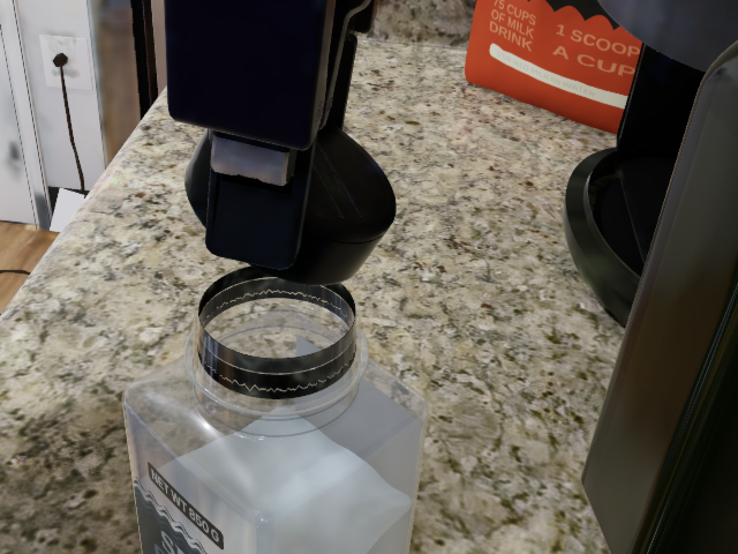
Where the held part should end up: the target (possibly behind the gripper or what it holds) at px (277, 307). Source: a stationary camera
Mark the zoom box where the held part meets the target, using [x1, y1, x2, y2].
[170, 100, 510, 440]
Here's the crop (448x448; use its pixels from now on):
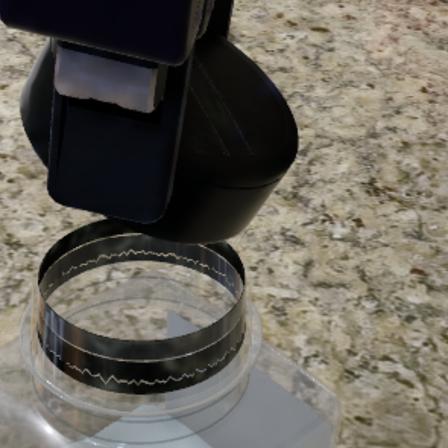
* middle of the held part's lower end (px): [141, 149]
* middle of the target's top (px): [142, 273]
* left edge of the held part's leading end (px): [18, 99]
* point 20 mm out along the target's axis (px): [143, 198]
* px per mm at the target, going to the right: 4.5

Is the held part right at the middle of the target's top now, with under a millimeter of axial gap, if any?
no
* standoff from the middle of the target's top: 30.6 mm
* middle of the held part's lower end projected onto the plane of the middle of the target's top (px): [141, 267]

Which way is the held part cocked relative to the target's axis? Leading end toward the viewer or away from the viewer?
away

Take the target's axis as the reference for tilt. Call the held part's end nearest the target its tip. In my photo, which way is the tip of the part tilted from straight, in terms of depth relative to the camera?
Away from the camera

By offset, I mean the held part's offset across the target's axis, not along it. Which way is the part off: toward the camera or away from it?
Away from the camera, 2.3 mm.

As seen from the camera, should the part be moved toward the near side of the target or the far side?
near

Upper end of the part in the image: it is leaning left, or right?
right

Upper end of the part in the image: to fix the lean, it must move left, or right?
left
